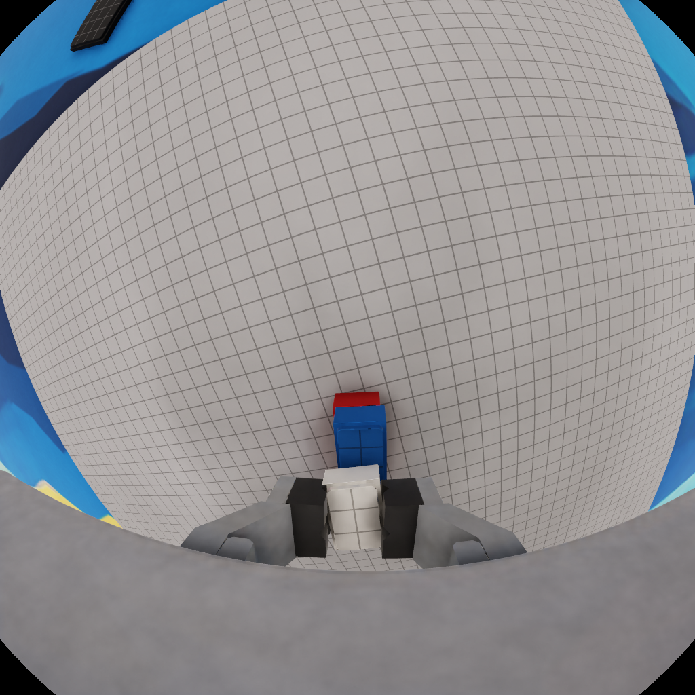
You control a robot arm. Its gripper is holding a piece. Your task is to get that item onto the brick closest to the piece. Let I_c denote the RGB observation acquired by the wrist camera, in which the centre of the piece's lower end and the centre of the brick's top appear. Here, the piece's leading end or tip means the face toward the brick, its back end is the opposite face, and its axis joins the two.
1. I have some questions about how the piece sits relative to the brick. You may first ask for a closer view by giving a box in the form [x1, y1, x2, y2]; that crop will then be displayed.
[250, 380, 440, 570]
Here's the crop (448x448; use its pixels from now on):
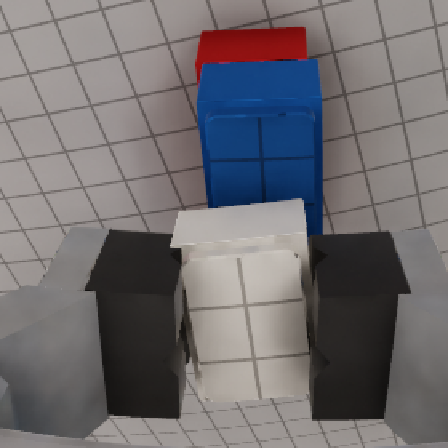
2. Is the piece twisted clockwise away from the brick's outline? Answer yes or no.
No
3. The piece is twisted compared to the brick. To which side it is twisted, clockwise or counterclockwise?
Counterclockwise
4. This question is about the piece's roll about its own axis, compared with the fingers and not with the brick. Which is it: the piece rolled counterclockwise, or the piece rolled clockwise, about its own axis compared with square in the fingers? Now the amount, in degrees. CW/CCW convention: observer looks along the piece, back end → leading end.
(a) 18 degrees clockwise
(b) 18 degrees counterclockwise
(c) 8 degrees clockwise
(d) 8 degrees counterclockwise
d
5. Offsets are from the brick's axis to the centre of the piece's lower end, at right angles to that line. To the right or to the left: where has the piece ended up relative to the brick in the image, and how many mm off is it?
To the left, 1.9 mm
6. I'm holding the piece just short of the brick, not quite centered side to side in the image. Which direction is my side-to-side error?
Leftward.
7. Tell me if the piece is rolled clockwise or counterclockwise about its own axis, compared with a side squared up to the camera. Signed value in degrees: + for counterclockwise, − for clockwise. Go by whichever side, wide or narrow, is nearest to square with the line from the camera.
9
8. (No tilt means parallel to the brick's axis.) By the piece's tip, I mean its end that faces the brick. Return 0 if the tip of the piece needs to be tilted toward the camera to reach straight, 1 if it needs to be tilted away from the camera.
0
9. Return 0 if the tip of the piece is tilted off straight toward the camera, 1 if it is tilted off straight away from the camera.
1
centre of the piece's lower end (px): (251, 284)
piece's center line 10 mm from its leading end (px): (250, 325)
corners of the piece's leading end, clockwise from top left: (177, 211), (302, 198), (320, 349), (205, 359)
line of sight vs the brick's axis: 44 degrees
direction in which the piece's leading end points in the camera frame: [0.04, -0.05, 1.00]
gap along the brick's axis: 7.4 mm
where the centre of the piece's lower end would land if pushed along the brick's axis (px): (253, 246)
